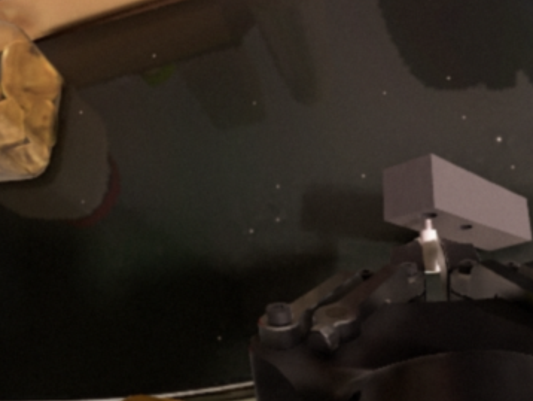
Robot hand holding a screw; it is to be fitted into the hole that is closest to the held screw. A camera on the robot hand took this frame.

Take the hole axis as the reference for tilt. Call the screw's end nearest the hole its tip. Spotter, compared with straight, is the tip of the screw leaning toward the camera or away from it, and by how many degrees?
Toward the camera, 9°
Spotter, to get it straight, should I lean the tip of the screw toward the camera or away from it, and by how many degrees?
Away from the camera, 9°
